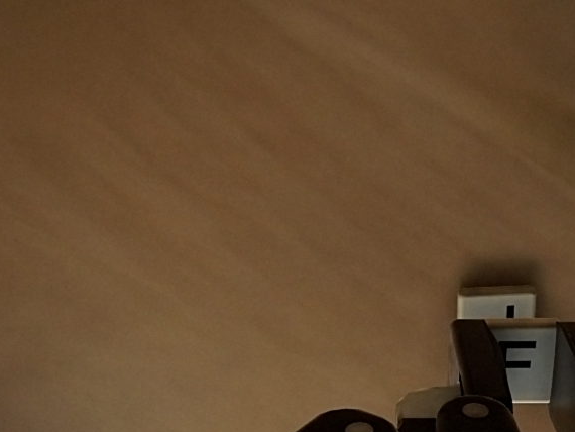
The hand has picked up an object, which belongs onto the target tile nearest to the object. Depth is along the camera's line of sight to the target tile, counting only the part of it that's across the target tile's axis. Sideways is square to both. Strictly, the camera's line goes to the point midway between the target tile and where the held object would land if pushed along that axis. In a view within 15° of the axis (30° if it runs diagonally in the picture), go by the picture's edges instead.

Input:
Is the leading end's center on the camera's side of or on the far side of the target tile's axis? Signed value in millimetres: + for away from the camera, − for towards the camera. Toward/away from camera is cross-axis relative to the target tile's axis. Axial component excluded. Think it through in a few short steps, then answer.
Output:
Leading end at (513, 356), target tile at (497, 326)
Gap along the axis ≈ 23.4 mm
Pushed straight on, it lands at (492, 311)
Its miss has a component of 16.1 px towards the camera
Scale that way ≈ 3.68 px/mm
Offset = 16.1 / 3.68 = 4.4 mm
So: -4.4

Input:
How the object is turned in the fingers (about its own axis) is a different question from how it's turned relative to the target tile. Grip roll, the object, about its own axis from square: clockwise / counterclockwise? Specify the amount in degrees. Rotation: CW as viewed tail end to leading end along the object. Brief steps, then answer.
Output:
Across its leading end, its midline runs from (469, 356) to (557, 356)
Square in the fingers, that would run from (469, 356) to (557, 357)
So it's rolled about 1° counterclockwise
So: Counterclockwise, 1°

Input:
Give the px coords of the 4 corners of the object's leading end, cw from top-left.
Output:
(471, 316), (560, 316), (553, 395), (467, 395)

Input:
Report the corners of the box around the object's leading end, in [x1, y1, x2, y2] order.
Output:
[467, 316, 560, 395]

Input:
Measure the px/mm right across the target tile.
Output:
4.1
